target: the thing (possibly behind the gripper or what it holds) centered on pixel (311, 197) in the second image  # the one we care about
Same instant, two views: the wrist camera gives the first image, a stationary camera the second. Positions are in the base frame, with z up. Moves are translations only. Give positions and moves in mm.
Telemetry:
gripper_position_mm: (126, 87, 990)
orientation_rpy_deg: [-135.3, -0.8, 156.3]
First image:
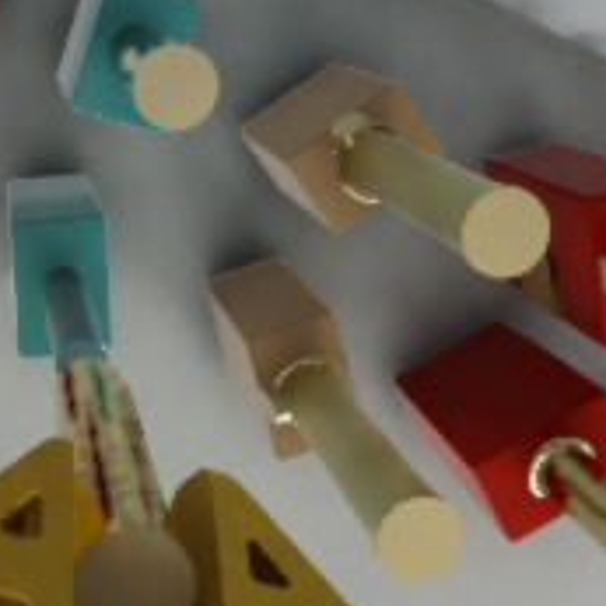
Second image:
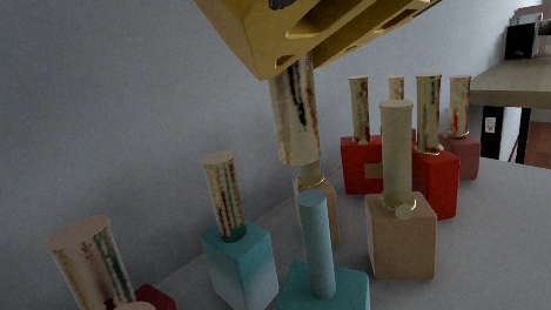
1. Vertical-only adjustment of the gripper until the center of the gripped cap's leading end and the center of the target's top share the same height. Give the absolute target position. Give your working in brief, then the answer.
Now at (126, 87, 990)
Move by (0, 0, -15)
x: 126 + 0 = 126
y: 87 + 0 = 87
z: 990 - 15 = 975
Final answer: (126, 87, 975)
